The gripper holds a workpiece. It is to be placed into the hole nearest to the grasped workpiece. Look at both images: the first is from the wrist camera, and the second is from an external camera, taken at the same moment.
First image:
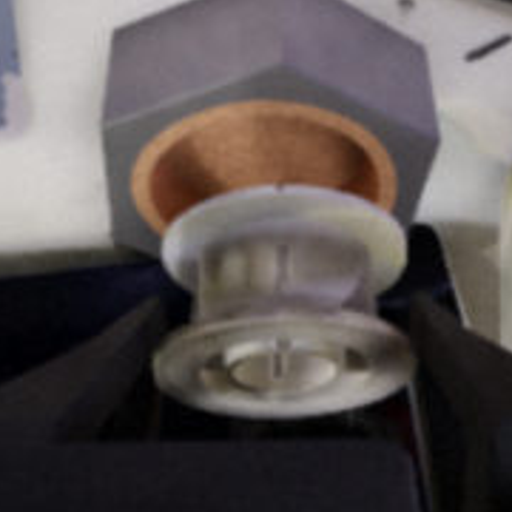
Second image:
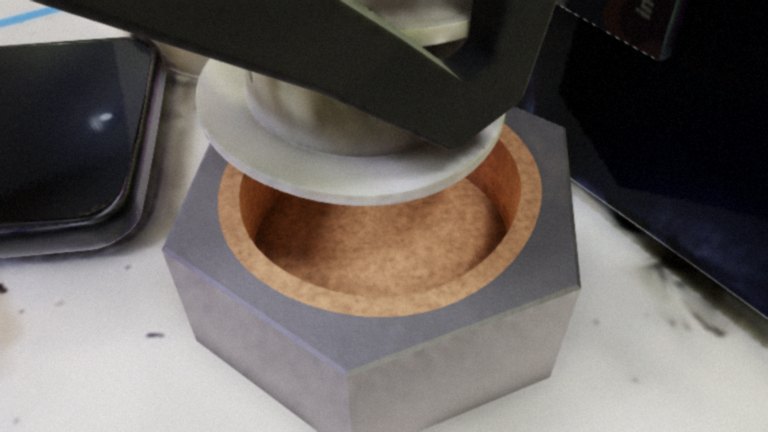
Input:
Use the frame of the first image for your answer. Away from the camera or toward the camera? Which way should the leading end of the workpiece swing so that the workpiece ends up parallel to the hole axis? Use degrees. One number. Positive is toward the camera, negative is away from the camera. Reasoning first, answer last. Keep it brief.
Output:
If it were straight, the workpiece would be seen about 56° from end-on
It's seen about 60° from end-on
Its tail end leans 60 - 56 = 4° away from the camera, so its leading end points toward the camera
Final answer: -4
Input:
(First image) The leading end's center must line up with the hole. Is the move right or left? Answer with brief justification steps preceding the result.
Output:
Leading end at (286, 252), hole at (266, 195)
Gap along the axis ≈ 19.7 mm
Pushed straight in, it lands at (284, 187)
Its miss has a component of 17.9 px right
Scale that way ≈ 4.0 px/mm
Offset = 17.9 / 4.0 = 4.5 mm
Final answer: left
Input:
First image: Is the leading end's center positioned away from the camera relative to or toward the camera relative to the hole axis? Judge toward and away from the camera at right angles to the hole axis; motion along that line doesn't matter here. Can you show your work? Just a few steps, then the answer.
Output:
The first image: leading end at (286, 252), hole at (266, 195)
The second image: leading end at (354, 98), hole at (380, 181)
Let g be the gap along the axis, d the offset away from the first image's camera, and s the offset to the right in the first image
s ≈ 4.5 mm
In the first image it looks 13.6 mm out along the axis: 0.79 g + 0.62 d - 0.01 s = 13.6
In the second image it looks -4.8 mm across the axis (right is positive): 0.88 d - 0.47 s = -4.8
Solving: g = 19.7 mm, d = -3.1 mm
Final answer: toward
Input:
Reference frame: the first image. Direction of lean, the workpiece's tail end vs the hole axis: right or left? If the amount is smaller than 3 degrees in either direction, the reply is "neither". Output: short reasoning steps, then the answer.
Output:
Leading end at (286, 252)
30 mm back along its center line: (286, 372)
If it were straight, that would be at (290, 367)
The difference has a component of 3.1 px left
At about 4.6 px/mm, that's 3.1 / 4.6 = 0.7 mm
Its tail end leans asin(0.7 / 30) = 1° that way, so its leading end points right
Final answer: neither
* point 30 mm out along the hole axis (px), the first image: (268, 297)
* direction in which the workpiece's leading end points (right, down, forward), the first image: [-0.01, -0.85, 0.52]
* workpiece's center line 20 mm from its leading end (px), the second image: (360, 2)
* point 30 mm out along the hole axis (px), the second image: (379, 60)
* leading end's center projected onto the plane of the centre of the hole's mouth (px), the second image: (357, 173)
